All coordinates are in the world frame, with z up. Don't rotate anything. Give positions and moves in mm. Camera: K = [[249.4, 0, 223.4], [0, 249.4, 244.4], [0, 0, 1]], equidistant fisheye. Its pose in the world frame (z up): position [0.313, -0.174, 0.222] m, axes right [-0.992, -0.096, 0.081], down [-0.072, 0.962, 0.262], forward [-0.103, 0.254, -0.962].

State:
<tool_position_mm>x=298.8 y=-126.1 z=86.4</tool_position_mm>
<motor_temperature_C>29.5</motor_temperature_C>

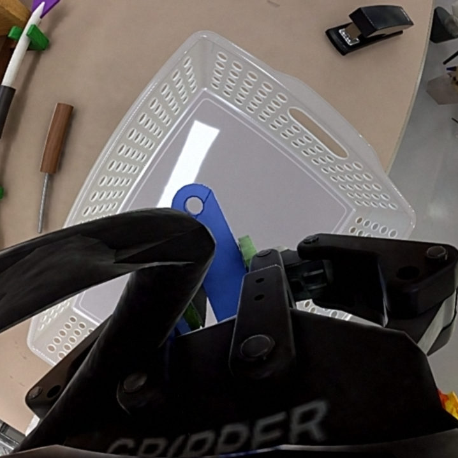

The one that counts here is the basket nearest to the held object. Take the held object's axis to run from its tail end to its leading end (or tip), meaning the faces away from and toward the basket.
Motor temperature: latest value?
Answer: 29.5 C
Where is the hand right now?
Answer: x=298.8 y=-126.1 z=86.4
